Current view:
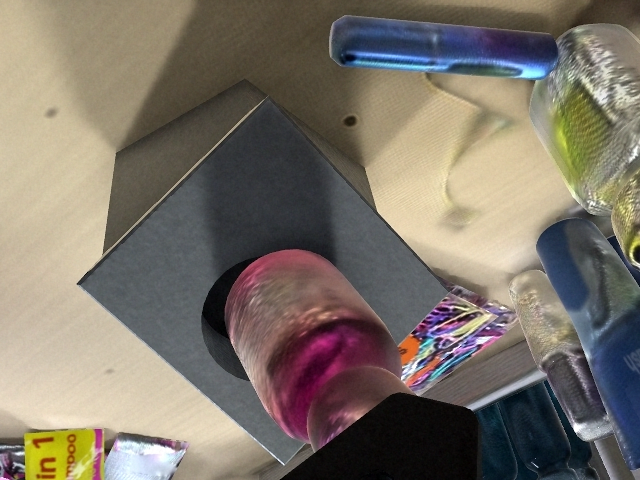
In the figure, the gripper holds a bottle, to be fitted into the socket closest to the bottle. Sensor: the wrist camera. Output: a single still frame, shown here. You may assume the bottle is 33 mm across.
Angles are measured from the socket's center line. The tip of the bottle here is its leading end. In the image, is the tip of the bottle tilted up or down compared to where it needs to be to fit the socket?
up

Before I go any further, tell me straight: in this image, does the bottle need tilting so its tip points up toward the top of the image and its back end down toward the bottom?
No

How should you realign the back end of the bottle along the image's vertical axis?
Tilt it up

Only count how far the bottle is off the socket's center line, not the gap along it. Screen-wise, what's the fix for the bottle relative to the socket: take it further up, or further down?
Take it further down on the screen.

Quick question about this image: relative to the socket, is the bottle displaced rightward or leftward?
It's displaced rightward.

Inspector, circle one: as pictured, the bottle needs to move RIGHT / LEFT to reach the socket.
Left

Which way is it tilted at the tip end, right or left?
left
